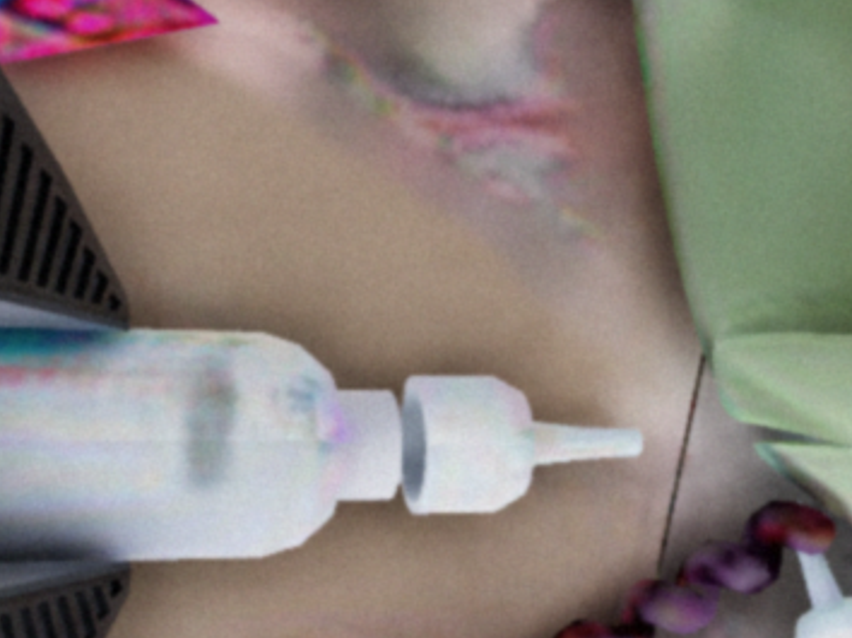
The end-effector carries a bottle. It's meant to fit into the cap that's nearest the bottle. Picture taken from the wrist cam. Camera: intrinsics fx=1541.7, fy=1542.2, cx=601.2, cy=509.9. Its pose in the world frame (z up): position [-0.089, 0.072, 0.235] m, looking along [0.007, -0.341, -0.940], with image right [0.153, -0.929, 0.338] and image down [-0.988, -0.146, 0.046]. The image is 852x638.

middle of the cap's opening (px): (412, 445)
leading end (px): (388, 444)
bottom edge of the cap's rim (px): (413, 503)
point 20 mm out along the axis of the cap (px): (272, 446)
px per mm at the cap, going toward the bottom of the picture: 6.9
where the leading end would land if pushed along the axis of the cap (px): (415, 444)
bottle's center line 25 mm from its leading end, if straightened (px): (208, 447)
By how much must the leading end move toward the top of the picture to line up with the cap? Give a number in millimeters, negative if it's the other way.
0
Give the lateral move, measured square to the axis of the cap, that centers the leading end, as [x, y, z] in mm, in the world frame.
[-0.1, 0.0, -1.6]
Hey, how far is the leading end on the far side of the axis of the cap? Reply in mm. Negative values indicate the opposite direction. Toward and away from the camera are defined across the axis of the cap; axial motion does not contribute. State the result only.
-2
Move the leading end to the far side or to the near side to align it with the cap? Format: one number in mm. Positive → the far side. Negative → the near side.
2
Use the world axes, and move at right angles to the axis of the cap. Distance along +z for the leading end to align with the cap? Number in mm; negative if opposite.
-2
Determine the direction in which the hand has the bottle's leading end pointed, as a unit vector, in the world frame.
[0.16, -0.99, -0.04]
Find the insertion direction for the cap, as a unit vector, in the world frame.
[0.17, -0.99, 0.00]
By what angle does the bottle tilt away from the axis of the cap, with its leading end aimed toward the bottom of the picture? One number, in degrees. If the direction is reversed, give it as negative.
1
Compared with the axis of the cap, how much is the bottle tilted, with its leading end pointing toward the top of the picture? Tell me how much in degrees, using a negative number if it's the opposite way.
-1
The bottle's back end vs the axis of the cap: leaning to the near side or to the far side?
near side
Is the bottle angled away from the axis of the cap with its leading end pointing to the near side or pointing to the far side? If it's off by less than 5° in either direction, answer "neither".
neither
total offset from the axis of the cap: 2 mm
